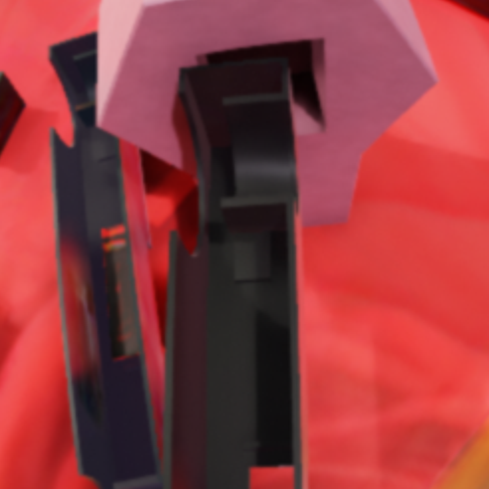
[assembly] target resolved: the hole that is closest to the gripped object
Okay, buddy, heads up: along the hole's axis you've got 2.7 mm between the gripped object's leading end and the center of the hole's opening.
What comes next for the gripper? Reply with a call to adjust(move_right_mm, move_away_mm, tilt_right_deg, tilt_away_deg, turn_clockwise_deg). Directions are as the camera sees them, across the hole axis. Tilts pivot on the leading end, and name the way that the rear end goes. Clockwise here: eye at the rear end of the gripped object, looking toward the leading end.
adjust(5.4, 0.7, 6, 1, 1)

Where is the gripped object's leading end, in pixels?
(243, 105)

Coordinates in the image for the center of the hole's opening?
(267, 95)

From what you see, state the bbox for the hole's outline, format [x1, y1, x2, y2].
[195, 37, 326, 146]

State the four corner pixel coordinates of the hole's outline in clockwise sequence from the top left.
(195, 55), (324, 37), (326, 132), (220, 146)

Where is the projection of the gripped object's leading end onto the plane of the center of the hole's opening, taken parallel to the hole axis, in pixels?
(241, 96)

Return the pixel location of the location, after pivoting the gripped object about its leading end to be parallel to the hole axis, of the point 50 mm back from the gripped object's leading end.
(270, 306)
